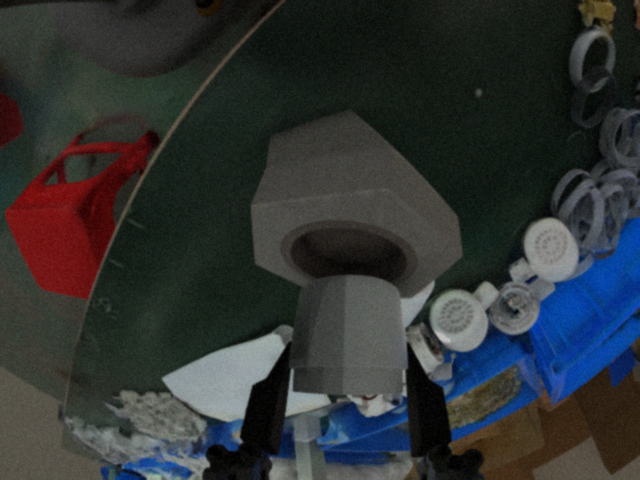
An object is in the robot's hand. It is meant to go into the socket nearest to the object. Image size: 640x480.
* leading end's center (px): [349, 291]
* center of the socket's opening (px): [348, 262]
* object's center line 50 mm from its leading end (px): [347, 383]
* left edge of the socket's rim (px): [290, 254]
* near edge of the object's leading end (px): [352, 272]
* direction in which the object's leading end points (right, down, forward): [0.05, -0.87, 0.49]
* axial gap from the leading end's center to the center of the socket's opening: 5.6 mm
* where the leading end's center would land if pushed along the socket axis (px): [350, 281]
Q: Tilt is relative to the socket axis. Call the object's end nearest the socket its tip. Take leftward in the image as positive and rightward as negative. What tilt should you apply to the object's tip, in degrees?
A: -6.7°
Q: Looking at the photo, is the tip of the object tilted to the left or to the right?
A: To the left.
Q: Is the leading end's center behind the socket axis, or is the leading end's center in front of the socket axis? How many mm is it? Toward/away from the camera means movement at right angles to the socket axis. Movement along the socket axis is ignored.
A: behind, 22.3 mm
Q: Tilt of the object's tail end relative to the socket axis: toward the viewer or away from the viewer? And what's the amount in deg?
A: away, 3.0 deg
